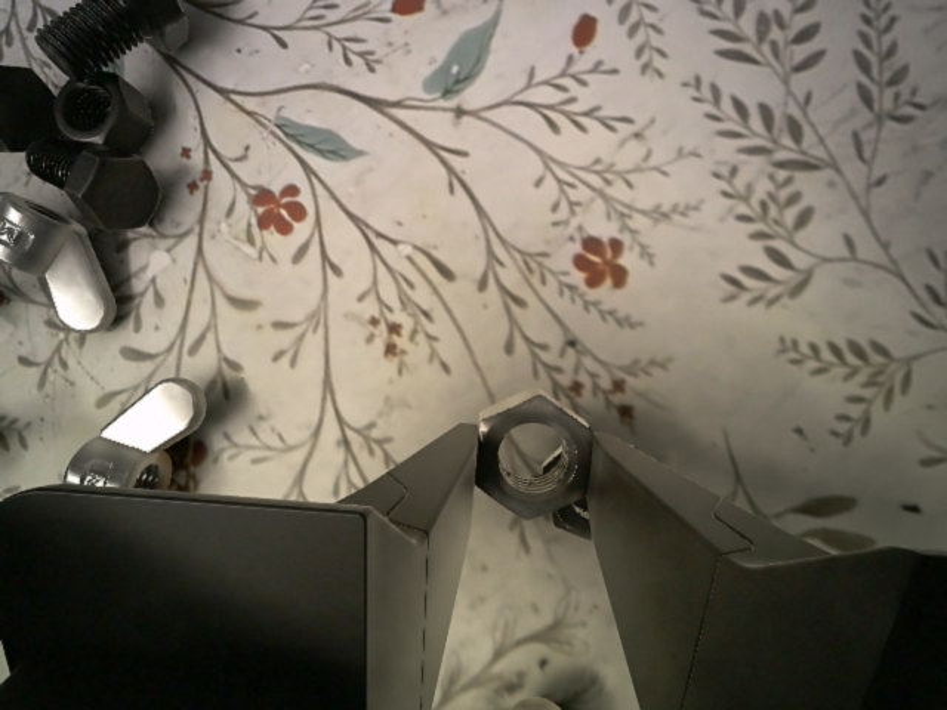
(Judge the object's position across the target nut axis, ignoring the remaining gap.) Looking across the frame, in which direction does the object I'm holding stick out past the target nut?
To the left.
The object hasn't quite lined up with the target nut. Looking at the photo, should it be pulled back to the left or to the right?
It should be pulled back to the right.
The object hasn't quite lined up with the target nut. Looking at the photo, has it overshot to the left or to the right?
It has overshot to the left.
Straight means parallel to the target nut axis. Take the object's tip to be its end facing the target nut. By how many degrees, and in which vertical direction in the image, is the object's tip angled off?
11° up
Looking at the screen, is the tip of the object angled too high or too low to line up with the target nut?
Too high
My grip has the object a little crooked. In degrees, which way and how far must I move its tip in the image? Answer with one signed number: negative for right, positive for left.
-6°
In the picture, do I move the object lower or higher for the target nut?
Move it lower in the picture.
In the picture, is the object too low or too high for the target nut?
It's too high in the picture.
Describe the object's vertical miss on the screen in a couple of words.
Too far up
